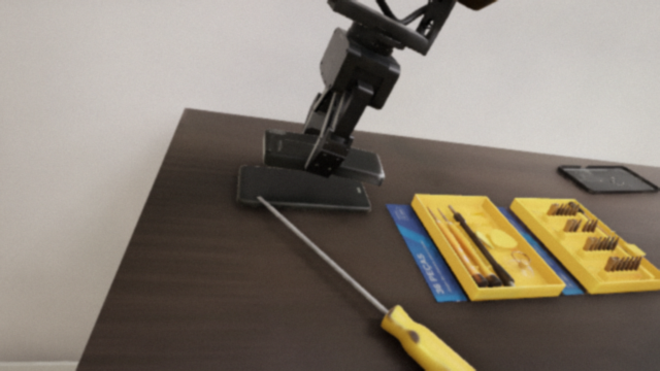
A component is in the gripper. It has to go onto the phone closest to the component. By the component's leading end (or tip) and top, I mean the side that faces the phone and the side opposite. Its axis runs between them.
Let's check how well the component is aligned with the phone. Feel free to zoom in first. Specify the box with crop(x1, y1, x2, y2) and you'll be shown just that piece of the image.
crop(180, 70, 440, 330)
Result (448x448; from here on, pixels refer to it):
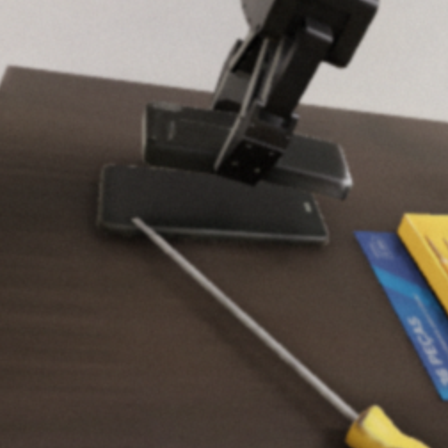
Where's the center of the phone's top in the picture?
(214, 199)
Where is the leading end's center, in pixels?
(242, 158)
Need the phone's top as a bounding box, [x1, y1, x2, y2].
[97, 162, 331, 239]
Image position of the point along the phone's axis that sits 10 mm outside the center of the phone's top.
(216, 187)
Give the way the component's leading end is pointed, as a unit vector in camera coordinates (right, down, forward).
[-0.24, 0.82, 0.52]
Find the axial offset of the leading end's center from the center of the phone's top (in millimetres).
35.8
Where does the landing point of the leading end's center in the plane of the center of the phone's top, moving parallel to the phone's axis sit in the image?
(232, 204)
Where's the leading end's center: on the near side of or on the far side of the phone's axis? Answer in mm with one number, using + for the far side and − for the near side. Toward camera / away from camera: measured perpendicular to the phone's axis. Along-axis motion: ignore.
-0.5
